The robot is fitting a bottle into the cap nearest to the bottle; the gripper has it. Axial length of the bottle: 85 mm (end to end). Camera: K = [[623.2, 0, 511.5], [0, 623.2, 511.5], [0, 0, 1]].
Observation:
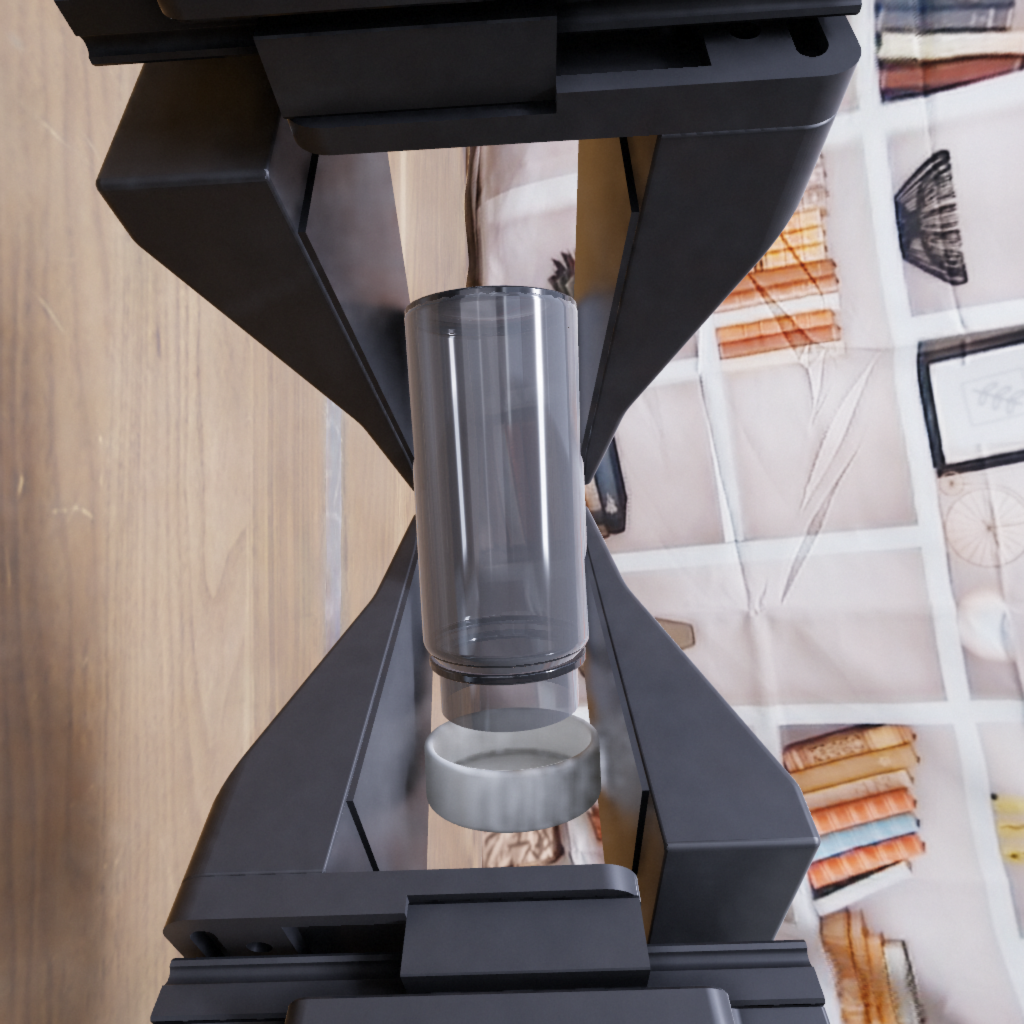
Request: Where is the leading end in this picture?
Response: x=510, y=702
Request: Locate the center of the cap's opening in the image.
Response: x=511, y=735
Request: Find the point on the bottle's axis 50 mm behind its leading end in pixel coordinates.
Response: x=498, y=475
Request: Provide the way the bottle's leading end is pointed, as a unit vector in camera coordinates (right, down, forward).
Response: [0.05, 1.00, 0.08]
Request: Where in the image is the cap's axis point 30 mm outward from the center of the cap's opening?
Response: x=505, y=589
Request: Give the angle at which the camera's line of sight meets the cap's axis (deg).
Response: 69.3°
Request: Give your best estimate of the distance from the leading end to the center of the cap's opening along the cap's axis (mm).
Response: 3.6 mm
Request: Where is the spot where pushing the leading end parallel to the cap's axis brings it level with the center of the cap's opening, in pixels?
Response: x=510, y=718
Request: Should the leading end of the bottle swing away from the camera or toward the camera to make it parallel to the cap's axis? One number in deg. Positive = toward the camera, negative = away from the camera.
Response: 3.4
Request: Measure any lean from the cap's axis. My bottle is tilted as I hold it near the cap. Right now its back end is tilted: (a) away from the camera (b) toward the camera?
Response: b
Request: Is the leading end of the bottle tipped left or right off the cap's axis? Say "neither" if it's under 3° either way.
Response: neither
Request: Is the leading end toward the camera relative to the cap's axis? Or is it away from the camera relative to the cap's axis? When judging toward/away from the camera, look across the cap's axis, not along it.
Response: away
